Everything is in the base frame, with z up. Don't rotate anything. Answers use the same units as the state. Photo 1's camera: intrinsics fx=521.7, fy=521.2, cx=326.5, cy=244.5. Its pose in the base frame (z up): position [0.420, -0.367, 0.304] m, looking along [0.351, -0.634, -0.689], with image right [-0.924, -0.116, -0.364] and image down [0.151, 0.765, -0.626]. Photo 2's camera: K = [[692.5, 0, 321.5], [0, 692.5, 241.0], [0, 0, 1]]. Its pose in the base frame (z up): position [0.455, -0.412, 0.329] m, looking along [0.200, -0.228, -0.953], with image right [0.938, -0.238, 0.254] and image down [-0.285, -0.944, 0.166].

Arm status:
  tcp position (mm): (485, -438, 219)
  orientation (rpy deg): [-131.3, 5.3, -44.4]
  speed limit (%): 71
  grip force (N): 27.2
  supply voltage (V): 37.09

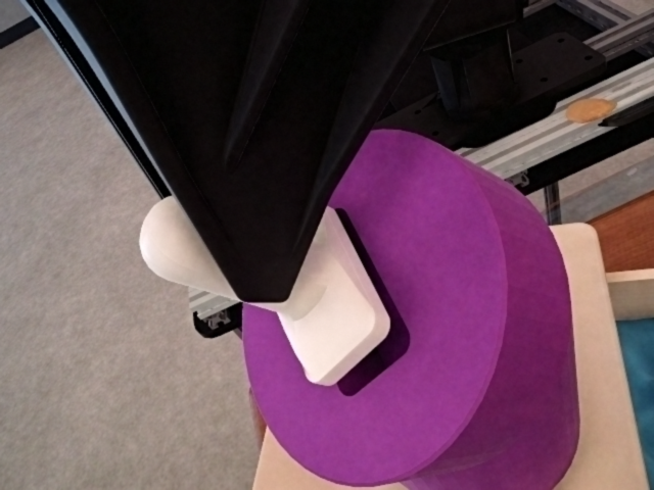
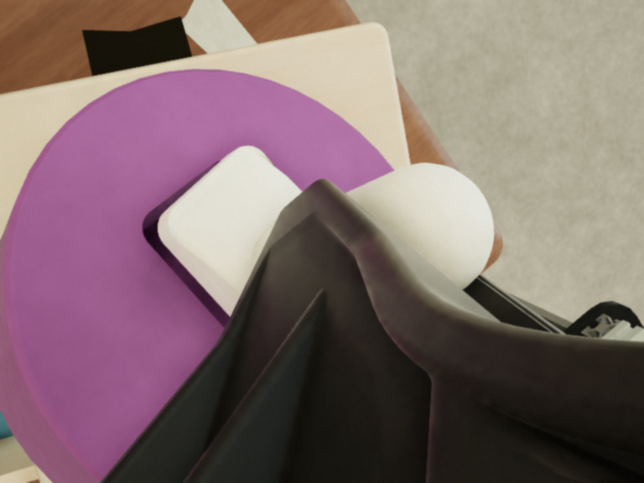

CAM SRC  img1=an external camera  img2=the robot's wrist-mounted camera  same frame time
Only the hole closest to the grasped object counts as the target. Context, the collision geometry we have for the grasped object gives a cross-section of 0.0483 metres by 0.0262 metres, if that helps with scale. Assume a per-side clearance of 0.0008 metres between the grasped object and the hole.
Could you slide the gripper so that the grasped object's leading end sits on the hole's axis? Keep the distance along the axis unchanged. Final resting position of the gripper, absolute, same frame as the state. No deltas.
(485, -437, 218)
